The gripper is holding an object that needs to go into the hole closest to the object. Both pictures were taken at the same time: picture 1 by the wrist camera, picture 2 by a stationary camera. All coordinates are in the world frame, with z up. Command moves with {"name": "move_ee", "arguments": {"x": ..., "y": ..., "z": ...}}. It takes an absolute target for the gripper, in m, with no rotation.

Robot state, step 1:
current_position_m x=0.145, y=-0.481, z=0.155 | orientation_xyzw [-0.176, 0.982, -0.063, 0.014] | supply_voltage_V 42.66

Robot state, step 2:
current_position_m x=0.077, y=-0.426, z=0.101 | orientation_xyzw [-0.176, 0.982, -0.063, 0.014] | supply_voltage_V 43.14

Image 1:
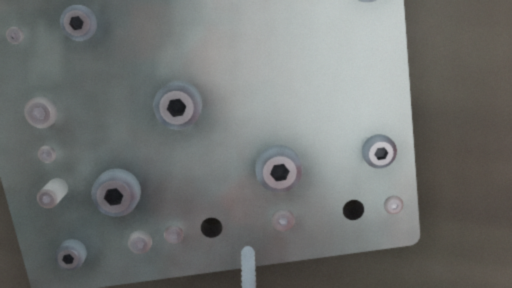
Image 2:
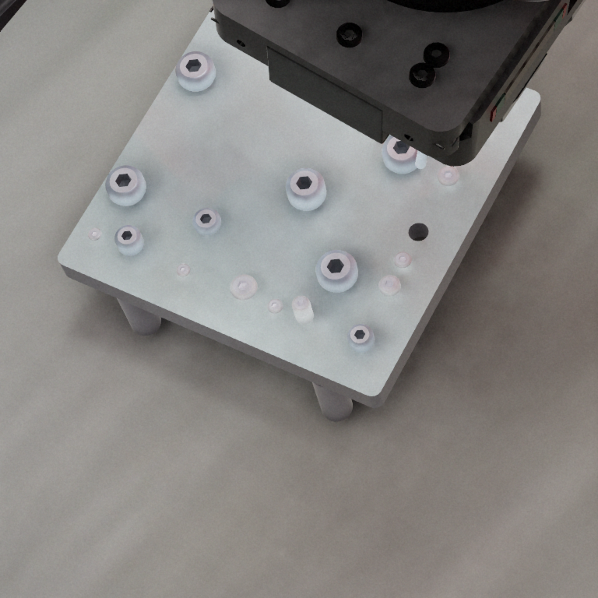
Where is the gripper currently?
x=0.077, y=-0.426, z=0.101
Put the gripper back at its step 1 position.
{"name": "move_ee", "arguments": {"x": 0.145, "y": -0.481, "z": 0.155}}
